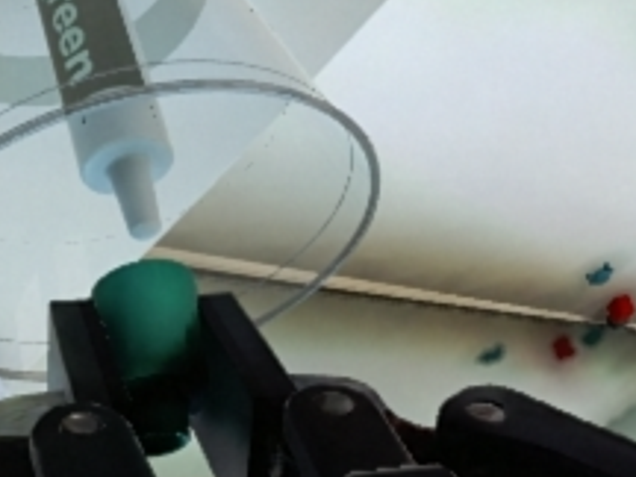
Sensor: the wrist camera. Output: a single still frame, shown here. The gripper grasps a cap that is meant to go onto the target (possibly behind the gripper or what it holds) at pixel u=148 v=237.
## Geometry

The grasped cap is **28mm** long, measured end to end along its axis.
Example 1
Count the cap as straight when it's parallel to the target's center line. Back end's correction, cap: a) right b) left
a
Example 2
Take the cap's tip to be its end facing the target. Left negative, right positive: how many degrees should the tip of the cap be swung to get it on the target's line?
-8.4°
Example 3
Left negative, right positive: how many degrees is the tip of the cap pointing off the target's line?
8.4°
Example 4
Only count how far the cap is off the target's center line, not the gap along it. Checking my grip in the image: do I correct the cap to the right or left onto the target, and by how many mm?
Right, 3.2 mm
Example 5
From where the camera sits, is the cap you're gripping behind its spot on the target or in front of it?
In front
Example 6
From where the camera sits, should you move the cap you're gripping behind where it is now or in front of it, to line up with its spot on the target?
Behind
